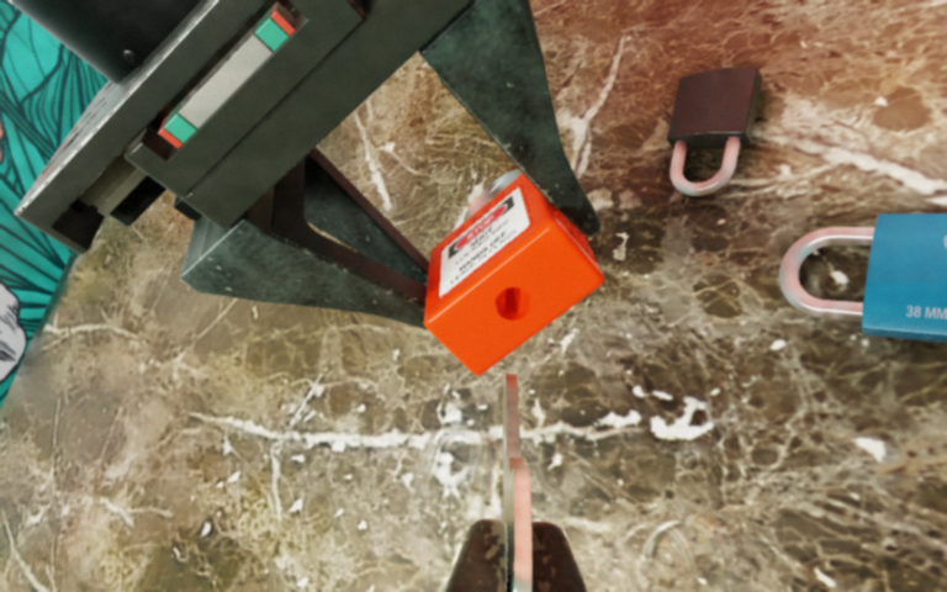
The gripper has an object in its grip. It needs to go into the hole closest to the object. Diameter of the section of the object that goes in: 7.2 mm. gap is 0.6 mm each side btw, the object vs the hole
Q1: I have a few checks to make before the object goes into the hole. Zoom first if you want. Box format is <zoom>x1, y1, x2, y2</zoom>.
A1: <zoom>370, 220, 640, 490</zoom>
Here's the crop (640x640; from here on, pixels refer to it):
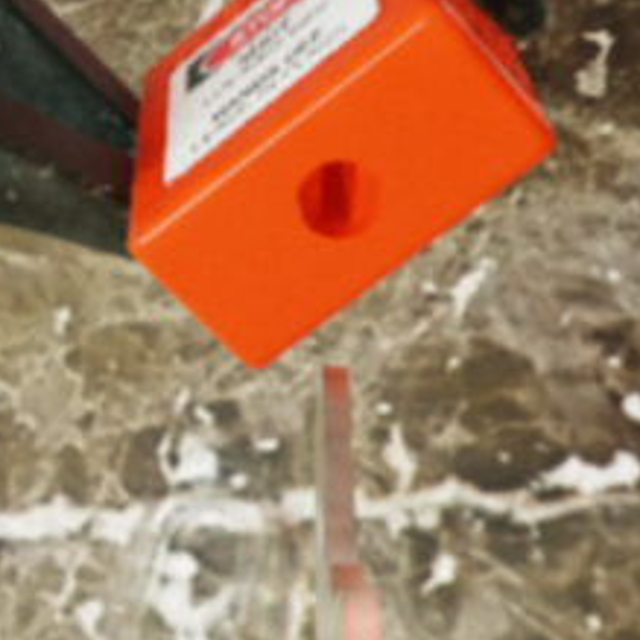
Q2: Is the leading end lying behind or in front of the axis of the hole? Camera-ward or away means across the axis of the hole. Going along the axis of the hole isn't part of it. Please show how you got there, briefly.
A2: Leading end at (330, 384), hole at (339, 200)
Gap along the axis ≈ 28.6 mm
Pushed straight in, it lands at (309, 223)
Its miss has a component of 19.0 px away from the viewer
Scale that way ≈ 9.23 px/mm
Offset = 19.0 / 9.23 = 2.1 mm
Answer: behind
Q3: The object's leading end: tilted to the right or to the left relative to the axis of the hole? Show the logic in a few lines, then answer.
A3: Leading end at (330, 384)
20 mm back along its center line: (335, 542)
If it were straight, that would be at (351, 541)
The difference has a component of 16.4 px to the left
At about 14.34 px/mm, that's 16.4 / 14.34 = 1.1 mm
Its rear end leans asin(1.1 / 20) = 3° that way, so its leading end points to the right
Answer: right
